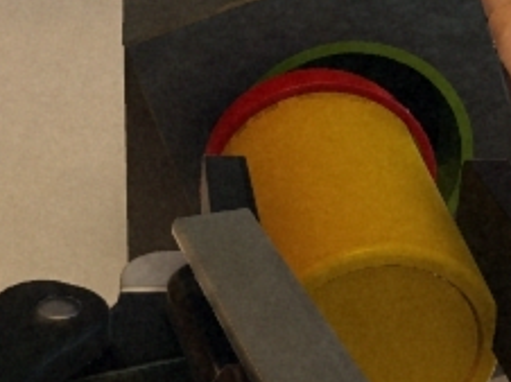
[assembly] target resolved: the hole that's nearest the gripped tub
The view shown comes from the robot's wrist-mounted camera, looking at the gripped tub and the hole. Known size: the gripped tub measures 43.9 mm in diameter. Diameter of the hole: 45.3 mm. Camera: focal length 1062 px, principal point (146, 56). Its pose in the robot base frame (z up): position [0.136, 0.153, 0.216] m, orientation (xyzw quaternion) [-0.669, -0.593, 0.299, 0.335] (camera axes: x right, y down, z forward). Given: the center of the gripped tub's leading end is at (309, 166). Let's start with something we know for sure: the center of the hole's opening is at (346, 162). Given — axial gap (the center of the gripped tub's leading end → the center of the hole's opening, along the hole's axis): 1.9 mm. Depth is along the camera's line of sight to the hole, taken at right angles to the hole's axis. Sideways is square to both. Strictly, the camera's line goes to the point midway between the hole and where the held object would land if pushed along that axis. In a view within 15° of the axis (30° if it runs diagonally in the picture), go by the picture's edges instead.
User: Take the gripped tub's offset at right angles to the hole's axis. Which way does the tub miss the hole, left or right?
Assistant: left

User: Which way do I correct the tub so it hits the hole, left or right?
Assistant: right

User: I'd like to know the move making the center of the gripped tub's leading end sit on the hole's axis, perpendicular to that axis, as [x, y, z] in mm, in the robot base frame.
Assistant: [0.8, 7.4, -0.1]

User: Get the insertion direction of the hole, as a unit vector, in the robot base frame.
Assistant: [-0.95, 0.09, -0.31]

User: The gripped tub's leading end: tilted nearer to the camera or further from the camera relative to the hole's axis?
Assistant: Nearer

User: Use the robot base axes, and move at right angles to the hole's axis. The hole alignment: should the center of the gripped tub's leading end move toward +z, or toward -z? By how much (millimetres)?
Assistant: 0.1 mm -z

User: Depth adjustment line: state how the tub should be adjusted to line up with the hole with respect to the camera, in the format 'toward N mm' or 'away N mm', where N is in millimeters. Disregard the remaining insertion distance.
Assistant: away 3.1 mm

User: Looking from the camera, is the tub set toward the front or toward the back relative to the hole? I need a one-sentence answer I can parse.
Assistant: It is set toward the front.

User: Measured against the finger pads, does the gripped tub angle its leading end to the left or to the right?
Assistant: Left
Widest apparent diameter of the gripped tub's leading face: 218 px
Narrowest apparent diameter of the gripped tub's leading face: 188 px
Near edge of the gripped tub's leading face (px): (270, 76)
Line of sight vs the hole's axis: 27°
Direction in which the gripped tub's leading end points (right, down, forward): [-0.03, -0.38, 0.92]
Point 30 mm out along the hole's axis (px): (381, 236)
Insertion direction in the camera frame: [-0.02, -0.32, 0.95]
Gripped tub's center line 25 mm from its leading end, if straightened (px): (333, 227)
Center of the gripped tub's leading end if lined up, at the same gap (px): (348, 166)
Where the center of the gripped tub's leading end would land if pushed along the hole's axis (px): (308, 162)
